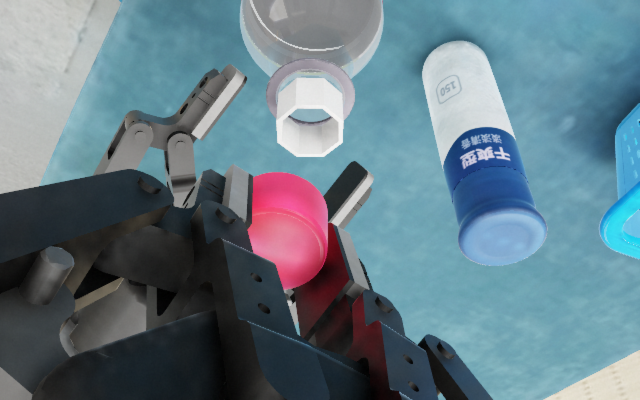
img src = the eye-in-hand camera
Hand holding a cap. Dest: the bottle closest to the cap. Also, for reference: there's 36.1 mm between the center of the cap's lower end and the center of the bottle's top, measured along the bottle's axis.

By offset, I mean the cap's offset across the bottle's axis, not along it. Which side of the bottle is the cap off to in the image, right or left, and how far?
Left, 8.8 mm
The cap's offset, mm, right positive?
-8.8 mm
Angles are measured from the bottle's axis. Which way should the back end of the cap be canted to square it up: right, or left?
It should be canted right.
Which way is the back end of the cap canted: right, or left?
It's canted left.
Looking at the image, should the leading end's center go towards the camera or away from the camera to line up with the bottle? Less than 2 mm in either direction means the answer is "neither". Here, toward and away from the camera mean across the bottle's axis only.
Towards
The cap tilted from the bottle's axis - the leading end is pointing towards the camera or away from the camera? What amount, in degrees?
14 deg away
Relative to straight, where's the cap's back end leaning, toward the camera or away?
It's leaning toward the camera.
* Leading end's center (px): (279, 214)
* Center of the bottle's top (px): (309, 131)
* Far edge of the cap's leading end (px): (277, 253)
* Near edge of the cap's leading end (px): (280, 172)
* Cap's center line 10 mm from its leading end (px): (276, 233)
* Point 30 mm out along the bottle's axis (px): (308, 193)
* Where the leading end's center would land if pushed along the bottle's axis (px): (284, 139)
